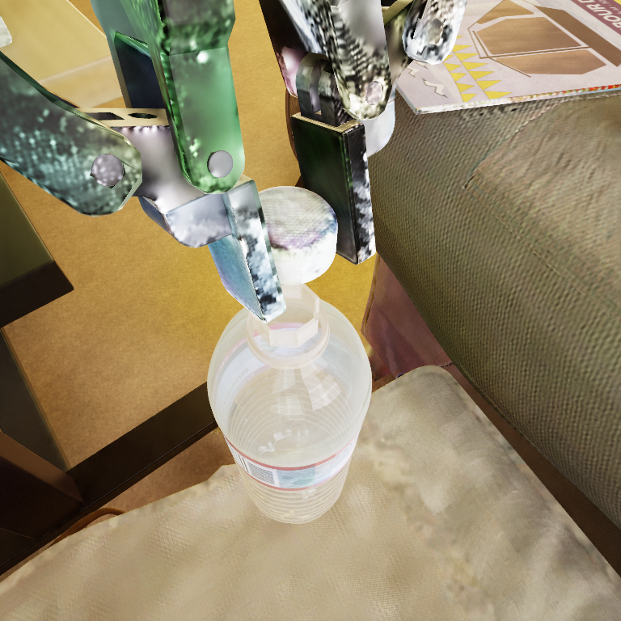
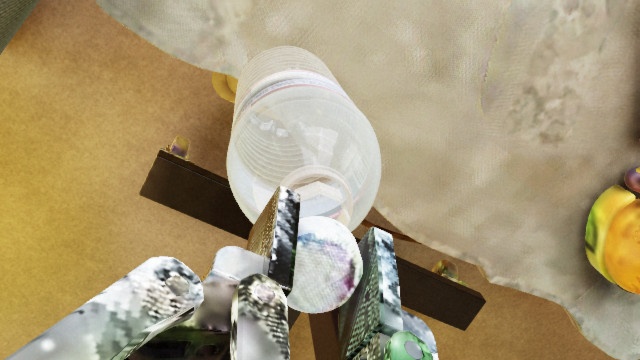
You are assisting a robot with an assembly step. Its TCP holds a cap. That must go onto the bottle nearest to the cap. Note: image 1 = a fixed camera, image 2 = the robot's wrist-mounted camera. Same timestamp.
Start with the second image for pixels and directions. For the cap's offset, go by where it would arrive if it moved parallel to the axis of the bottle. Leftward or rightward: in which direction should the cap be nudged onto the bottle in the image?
Rightward
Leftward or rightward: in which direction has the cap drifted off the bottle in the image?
Leftward
